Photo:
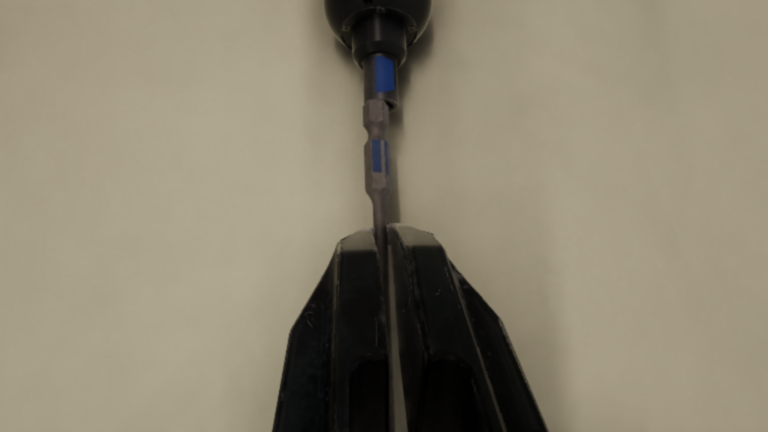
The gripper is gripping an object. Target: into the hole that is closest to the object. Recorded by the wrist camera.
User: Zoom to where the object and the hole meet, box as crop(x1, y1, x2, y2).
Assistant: crop(260, 30, 480, 250)
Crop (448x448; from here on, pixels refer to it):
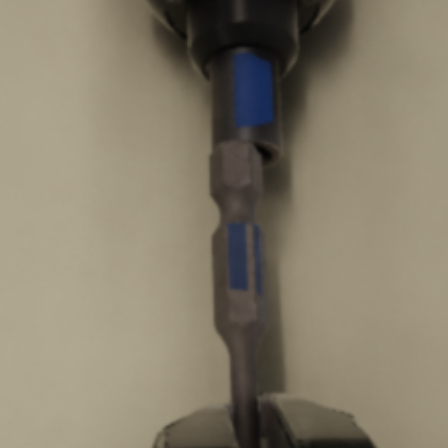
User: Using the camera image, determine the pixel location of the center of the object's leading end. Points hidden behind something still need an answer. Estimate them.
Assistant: (234, 149)
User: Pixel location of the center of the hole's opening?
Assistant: (247, 157)
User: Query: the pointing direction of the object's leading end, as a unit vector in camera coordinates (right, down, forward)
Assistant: [-0.04, -0.97, 0.25]
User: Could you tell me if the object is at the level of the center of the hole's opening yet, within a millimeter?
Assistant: No
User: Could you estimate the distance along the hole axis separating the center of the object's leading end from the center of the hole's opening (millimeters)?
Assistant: 3 mm
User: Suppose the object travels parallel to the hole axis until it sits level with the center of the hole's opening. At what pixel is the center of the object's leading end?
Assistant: (234, 129)
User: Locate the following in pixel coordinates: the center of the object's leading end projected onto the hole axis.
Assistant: (248, 176)
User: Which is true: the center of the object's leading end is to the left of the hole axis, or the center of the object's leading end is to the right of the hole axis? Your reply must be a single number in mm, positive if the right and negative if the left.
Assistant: -2
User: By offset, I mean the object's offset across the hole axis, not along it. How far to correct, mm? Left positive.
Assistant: -2 mm
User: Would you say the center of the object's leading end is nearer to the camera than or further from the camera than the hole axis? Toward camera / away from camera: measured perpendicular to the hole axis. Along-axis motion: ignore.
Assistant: Nearer
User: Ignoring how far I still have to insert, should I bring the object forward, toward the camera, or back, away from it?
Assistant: I should bring it back.
